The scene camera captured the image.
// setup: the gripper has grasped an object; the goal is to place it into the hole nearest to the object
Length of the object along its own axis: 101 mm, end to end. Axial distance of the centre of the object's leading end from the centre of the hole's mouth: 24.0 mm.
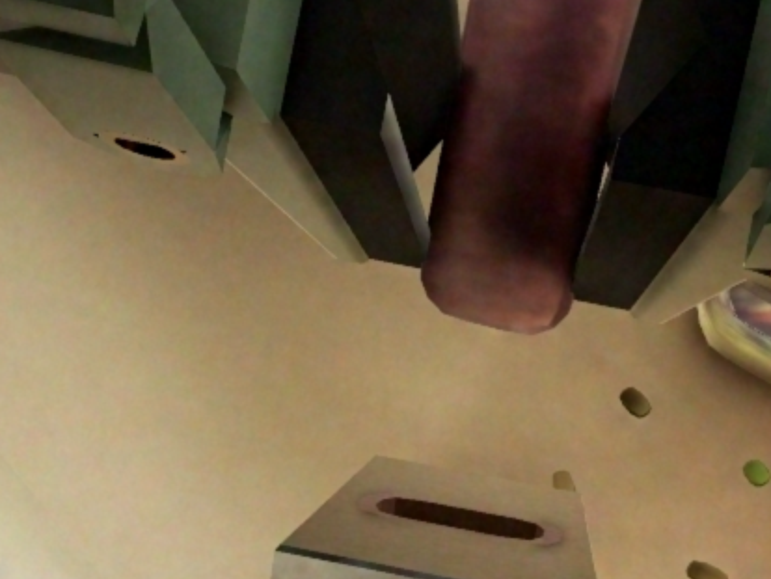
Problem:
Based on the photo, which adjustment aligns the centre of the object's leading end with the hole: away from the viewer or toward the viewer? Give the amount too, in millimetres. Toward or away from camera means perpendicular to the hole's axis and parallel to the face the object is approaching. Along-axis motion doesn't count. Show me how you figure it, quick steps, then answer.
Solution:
Leading end at (492, 328), hole at (460, 517)
Gap along the axis ≈ 24.0 mm
Pushed straight in, it lands at (457, 522)
Its miss has a component of 4.6 px toward the viewer
Scale that way ≈ 1.78 px/mm
Offset = 4.6 / 1.78 = 2.6 mm
=> away, 2.6 mm

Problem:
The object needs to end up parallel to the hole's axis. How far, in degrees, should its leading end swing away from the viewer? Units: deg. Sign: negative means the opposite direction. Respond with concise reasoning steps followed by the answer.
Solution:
If it were straight, the object would be seen about 88° from end-on
It's seen about 88° from end-on
Its rear end leans 88 - 88 = 0°
=> 0

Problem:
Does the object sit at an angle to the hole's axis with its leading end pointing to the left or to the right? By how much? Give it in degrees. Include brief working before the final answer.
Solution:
Leading end at (492, 328)
30 mm back along its center line: (545, 59)
If it were straight, that would be at (541, 58)
The difference has a component of 3.4 px to the right
At about 8.96 px/mm, that's 3.4 / 8.96 = 0.4 mm
Its rear end leans asin(0.4 / 30) = 1° that way, so its leading end points to the left
=> left, 1 degree
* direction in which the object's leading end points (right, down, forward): [-0.18, 0.95, 0.24]
